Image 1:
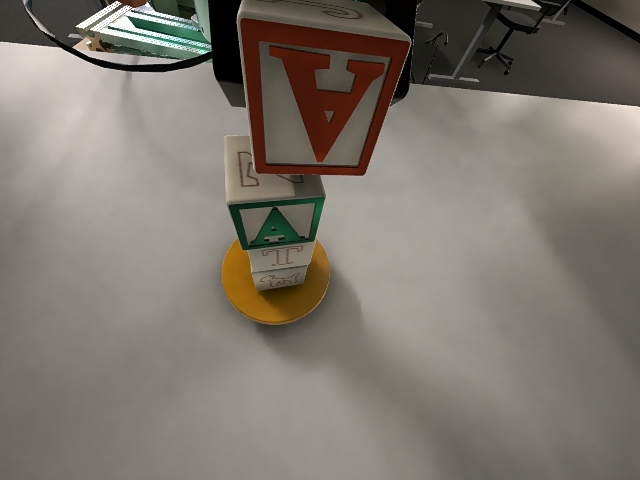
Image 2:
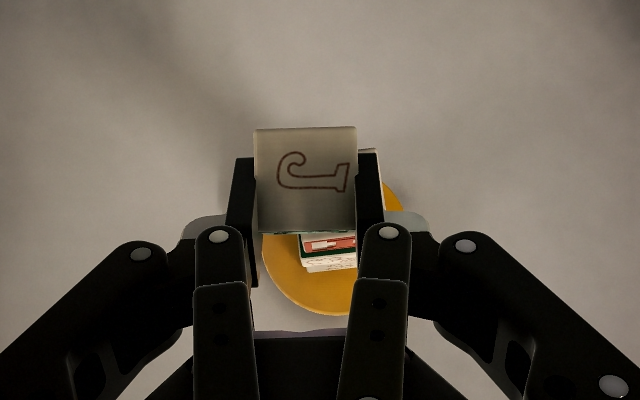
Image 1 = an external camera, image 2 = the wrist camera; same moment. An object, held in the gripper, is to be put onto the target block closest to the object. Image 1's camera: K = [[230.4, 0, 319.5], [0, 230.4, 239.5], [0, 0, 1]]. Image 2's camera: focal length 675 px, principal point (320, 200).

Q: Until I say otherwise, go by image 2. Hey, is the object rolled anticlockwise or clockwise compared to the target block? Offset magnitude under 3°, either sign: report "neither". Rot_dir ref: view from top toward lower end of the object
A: Clockwise
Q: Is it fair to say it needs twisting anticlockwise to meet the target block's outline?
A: Yes
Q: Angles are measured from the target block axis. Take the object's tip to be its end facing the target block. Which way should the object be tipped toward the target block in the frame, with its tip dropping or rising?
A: dropping
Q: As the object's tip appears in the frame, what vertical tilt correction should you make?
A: Tip tilted down
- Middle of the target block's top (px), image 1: (272, 163)
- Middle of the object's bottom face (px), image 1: (306, 145)
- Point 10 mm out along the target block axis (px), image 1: (271, 136)
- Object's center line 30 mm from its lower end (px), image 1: (319, 7)
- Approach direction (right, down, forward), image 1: [-0.14, 0.49, 0.86]
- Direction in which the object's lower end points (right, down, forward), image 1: [-0.13, 0.60, 0.79]
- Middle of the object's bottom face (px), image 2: (309, 188)
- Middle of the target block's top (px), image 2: (339, 193)
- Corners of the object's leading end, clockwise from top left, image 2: (262, 144), (353, 141), (356, 232), (264, 235)
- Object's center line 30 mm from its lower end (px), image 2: (306, 178)
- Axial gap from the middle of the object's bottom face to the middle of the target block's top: 8.0 mm
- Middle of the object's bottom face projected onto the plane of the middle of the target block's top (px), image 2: (309, 193)
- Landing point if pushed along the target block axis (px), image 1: (304, 165)
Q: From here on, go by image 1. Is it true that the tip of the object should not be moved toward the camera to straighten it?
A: Yes
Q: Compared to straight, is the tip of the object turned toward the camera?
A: Yes
